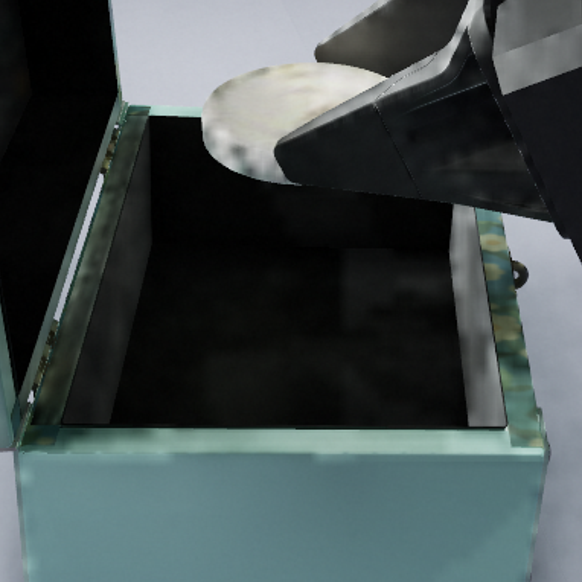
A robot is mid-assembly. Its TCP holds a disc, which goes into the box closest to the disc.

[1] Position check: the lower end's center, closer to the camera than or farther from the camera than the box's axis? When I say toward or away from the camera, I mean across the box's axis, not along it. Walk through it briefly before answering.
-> Lower end at (309, 134), box at (300, 247)
Gap along the axis ≈ 36.1 mm
Pushed straight in, it lands at (304, 244)
Its miss has a component of 3.0 px farther from the camera
Scale that way ≈ 2.06 px/mm
Offset = 3.0 / 2.06 = 1.5 mm
Answer: Farther
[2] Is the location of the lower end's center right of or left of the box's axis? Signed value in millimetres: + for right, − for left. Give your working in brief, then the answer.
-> Lower end at (309, 134), box at (300, 247)
Gap along the axis ≈ 36.1 mm
Pushed straight in, it lands at (304, 244)
Its miss has a component of 4.3 px right
Scale that way ≈ 3.55 px/mm
Offset = 4.3 / 3.55 = 1.2 mm
Answer: 1.2
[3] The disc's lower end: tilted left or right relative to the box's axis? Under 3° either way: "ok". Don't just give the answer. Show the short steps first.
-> Lower end at (309, 134)
10 mm back along its center line: (309, 101)
If it were straight, that would be at (310, 102)
The difference has a component of 1.5 px left
At about 3.75 px/mm, that's 1.5 / 3.75 = 0.4 mm
Its rear end leans asin(0.4 / 10) = 2° that way, so its lower end points right
Answer: ok
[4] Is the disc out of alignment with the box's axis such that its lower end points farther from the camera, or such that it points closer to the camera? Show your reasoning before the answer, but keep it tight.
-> If it were straight, the disc would be seen about 60° from end-on
It's seen about 62° from end-on
Its rear end leans 62 - 60 = 2° farther from the camera, so its lower end points closer to the camera
Answer: Closer
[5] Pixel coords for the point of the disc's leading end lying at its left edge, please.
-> (203, 135)
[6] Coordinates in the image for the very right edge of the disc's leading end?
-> (413, 134)
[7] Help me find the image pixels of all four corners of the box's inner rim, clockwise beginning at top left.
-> (148, 115), (462, 126), (507, 427), (60, 425)
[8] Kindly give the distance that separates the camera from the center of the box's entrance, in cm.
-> 37.3 cm
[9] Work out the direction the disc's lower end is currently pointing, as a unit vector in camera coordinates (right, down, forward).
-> [-0.06, 0.91, 0.40]
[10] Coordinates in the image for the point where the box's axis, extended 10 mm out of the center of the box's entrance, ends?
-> (301, 217)
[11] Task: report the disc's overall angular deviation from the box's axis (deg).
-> 3
